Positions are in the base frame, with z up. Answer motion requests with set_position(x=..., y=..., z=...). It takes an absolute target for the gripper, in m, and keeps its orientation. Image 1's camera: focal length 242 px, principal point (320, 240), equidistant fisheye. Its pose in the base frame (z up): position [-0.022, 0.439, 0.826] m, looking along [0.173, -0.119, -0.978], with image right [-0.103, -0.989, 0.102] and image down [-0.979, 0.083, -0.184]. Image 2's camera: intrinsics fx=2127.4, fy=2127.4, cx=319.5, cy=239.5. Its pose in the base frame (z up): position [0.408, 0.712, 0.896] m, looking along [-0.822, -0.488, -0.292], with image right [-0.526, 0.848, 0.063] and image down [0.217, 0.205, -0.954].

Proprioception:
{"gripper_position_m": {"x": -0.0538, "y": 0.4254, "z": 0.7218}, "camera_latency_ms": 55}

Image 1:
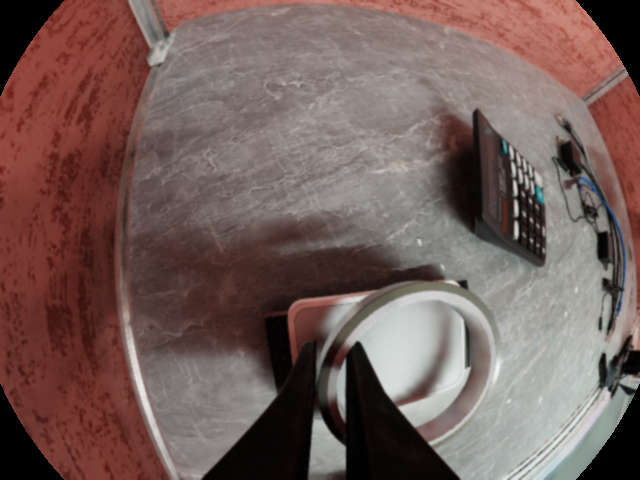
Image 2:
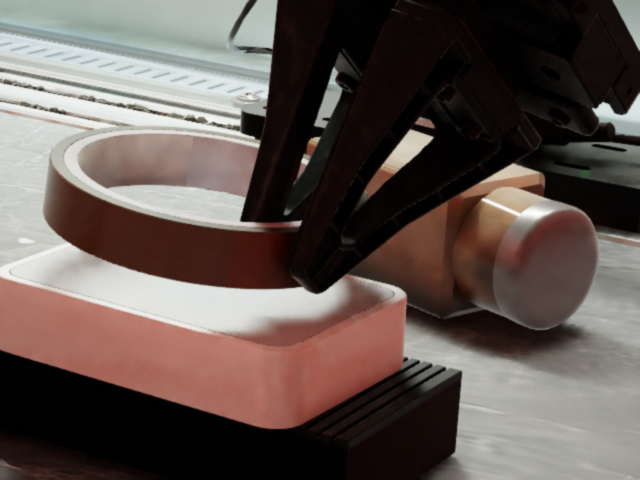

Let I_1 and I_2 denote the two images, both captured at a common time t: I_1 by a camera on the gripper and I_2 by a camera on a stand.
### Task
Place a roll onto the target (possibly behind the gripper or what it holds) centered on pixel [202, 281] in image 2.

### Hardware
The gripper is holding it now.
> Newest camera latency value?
55 ms
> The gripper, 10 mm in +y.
set_position(x=-0.0538, y=0.4354, z=0.7218)
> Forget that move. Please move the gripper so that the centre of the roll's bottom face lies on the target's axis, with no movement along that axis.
set_position(x=-0.0472, y=0.4306, z=0.7218)
